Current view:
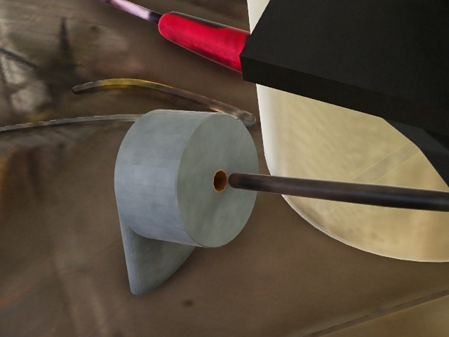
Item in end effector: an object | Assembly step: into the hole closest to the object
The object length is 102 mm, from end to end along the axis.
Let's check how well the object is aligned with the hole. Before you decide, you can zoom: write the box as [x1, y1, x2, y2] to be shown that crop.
[170, 120, 300, 250]
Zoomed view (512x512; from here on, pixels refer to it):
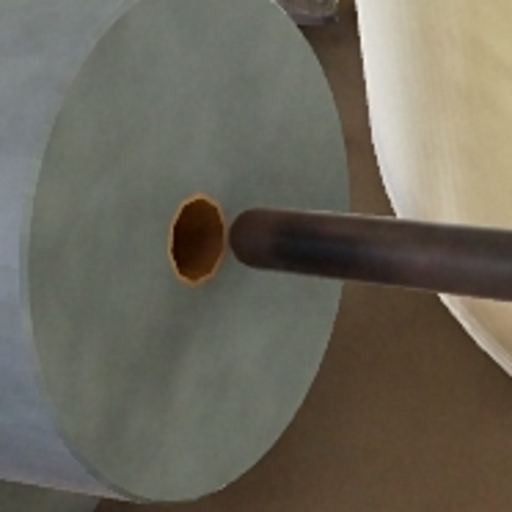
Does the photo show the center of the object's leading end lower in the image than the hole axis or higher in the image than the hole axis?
Higher
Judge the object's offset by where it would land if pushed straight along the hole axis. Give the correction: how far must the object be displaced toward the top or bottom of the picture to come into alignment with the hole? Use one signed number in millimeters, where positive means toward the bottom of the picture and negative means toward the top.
+0.6 mm
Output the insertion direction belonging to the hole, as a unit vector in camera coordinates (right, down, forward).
[-0.79, -0.08, 0.60]
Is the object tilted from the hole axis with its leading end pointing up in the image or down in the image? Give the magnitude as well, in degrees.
Down, 1 degree
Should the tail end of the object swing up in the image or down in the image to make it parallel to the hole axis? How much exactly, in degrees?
Down, 1 degree
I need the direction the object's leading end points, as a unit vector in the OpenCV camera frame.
[-0.78, -0.07, 0.62]
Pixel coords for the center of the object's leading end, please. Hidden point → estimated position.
(234, 235)
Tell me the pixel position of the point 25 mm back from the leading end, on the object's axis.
(500, 261)
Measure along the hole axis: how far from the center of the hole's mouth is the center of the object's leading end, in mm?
1.0 mm
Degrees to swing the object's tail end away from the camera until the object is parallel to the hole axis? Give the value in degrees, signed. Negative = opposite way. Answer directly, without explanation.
1
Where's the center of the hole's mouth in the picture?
(197, 239)
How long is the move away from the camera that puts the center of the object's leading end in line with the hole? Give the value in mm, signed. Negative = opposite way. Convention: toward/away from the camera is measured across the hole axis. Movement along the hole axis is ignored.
-3.3
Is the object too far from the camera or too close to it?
Too far from the camera, by 3.3 mm.
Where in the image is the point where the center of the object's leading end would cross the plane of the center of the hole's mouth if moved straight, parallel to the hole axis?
(223, 234)
